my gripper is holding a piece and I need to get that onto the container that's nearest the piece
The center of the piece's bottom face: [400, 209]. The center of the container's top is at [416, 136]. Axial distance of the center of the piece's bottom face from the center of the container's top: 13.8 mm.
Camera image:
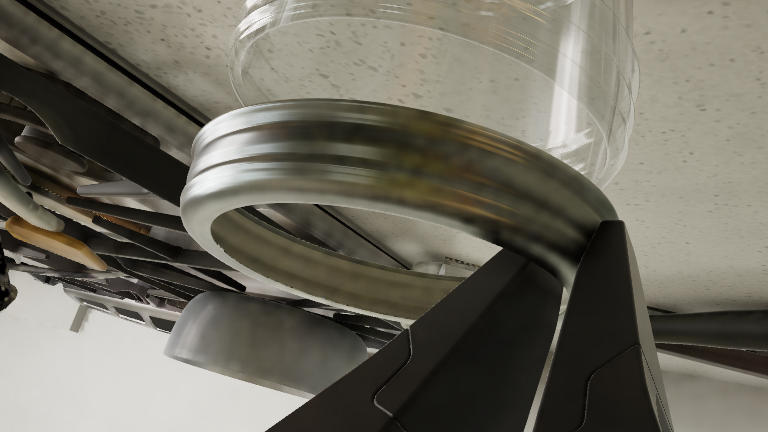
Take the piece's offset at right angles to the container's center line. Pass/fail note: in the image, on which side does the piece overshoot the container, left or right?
Right
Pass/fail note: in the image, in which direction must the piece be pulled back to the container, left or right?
Left
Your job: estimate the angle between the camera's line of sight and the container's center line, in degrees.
65.3°
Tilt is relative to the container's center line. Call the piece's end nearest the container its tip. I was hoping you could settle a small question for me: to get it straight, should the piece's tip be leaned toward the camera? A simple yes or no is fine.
Yes
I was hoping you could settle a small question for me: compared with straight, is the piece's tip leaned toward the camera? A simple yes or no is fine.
No
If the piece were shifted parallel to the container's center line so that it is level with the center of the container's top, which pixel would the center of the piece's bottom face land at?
[416, 152]
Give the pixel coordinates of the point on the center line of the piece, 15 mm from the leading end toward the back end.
[386, 276]
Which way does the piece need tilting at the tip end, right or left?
Right
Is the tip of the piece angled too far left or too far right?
Too far left
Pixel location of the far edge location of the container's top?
[398, 199]
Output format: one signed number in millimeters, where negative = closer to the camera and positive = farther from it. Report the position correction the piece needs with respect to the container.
-8.1
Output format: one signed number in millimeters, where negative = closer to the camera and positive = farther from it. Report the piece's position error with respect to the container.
8.1
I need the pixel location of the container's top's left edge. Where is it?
[227, 83]
